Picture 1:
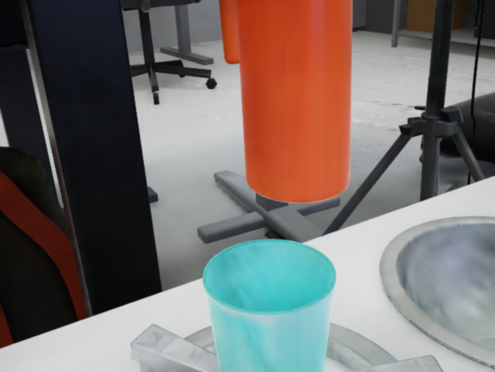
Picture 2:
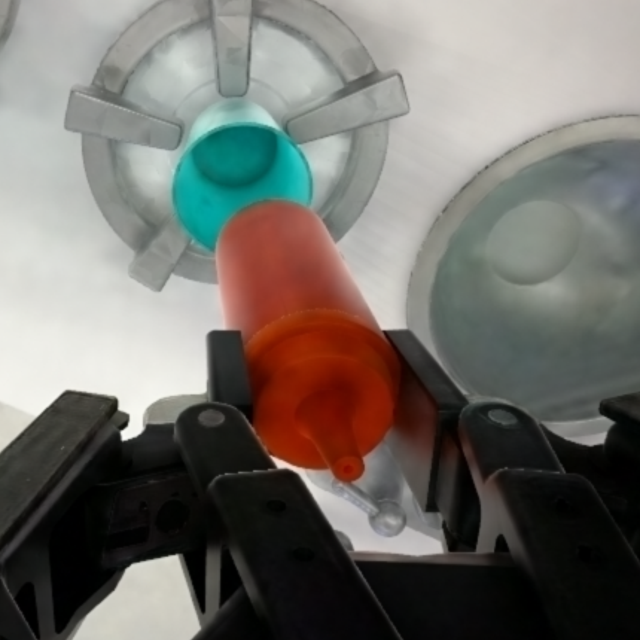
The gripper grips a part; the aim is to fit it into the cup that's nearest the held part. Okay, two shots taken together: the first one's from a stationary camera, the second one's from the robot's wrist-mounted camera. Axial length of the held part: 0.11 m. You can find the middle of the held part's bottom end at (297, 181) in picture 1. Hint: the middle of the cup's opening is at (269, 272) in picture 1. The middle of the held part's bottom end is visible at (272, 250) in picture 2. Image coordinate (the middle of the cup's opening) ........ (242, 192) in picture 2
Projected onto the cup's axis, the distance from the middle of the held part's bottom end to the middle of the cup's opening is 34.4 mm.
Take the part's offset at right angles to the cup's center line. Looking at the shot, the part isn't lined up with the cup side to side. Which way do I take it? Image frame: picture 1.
Left
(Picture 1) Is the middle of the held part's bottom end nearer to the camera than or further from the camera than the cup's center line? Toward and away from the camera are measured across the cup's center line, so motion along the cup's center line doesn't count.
further
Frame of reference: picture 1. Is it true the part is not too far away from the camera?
No
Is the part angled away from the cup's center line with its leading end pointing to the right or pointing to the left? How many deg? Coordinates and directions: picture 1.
left, 1°
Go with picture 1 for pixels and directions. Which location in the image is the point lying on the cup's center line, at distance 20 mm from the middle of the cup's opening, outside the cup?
(267, 223)
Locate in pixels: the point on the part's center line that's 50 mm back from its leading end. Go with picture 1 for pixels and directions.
(300, 30)
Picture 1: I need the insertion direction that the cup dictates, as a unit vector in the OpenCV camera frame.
[0.04, 0.91, 0.41]
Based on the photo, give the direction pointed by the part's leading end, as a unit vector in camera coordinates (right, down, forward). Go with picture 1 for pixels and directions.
[0.02, 0.90, 0.43]
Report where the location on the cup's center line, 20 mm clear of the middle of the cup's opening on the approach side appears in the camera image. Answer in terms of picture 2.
(245, 211)
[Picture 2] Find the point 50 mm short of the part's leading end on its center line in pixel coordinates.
(288, 331)
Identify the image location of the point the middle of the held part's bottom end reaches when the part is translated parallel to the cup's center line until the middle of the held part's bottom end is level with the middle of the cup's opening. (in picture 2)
(263, 214)
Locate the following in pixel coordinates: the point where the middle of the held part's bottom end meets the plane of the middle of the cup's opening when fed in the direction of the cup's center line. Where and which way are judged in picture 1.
(297, 267)
